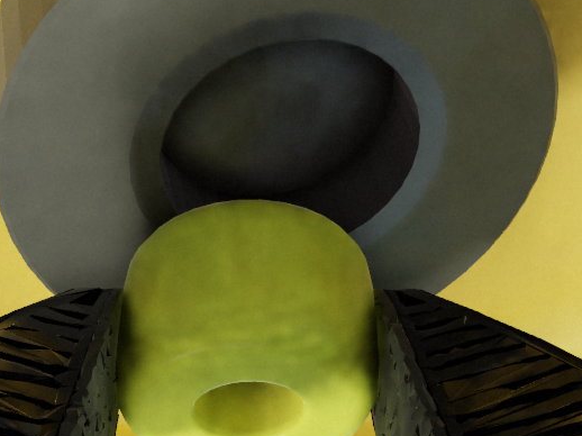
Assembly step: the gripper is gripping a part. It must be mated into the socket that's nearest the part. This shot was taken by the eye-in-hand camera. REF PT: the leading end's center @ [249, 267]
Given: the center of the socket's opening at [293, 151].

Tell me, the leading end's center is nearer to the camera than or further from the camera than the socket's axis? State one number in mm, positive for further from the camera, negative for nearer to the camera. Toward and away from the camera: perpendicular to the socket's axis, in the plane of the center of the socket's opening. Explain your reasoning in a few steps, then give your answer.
Leading end at [249, 267], socket at [293, 151]
Gap along the axis ≈ 5.6 mm
Pushed straight in, it lands at [240, 236]
Its miss has a component of 65.1 px further from the camera
Scale that way ≈ 6.63 px/mm
Offset = 65.1 / 6.63 = 9.8 mm
Answer: 9.8

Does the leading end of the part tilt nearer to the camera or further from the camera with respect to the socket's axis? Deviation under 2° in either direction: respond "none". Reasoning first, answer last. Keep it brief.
Leading end at [249, 267]
10 mm back along its center line: [249, 340]
If it were straight, that would be at [266, 326]
The difference has a component of 10.0 px further from the camera
At about 6.53 px/mm, that's 10.0 / 6.53 = 1.5 mm
Its rear end leans asin(1.5 / 10) = 9° that way, so its leading end points nearer to the camera
Answer: Nearer

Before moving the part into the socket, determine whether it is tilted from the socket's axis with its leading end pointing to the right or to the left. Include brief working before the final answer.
Leading end at [249, 267]
10 mm back along its center line: [249, 340]
If it were straight, that would be at [266, 326]
The difference has a component of 20.7 px to the left
At about 9.3 px/mm, that's 20.7 / 9.3 = 2.2 mm
Its rear end leans asin(2.2 / 10) = 13° that way, so its leading end points to the right
Answer: Right
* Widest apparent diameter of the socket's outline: 265 px
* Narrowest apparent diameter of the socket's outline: 207 px
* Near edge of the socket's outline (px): [262, 44]
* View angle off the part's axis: 53°
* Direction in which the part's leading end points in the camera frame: [-0.10, -0.71, 0.69]
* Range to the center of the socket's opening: 15.6 cm
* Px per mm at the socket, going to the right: 8.8
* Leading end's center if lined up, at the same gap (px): [303, 180]
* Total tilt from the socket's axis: 16°
